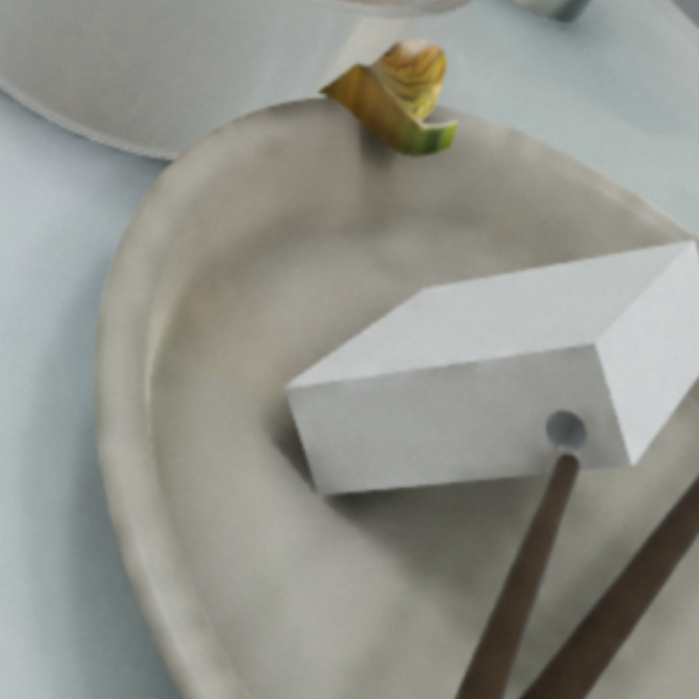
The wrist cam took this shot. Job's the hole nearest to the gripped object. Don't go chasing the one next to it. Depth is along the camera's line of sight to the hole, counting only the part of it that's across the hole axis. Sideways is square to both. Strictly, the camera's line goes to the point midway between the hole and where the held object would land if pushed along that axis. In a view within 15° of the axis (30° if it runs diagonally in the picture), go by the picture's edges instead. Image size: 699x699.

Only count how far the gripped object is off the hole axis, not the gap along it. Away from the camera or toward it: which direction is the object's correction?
Toward the camera.
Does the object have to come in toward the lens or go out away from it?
in
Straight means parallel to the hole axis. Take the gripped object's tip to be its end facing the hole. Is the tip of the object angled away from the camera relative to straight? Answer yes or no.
yes
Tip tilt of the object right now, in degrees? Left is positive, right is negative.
+10°
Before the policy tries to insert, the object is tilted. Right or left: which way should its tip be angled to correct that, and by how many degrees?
Right, 10 degrees
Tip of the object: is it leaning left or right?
Left.
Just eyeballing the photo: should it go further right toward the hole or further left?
It should go further left.
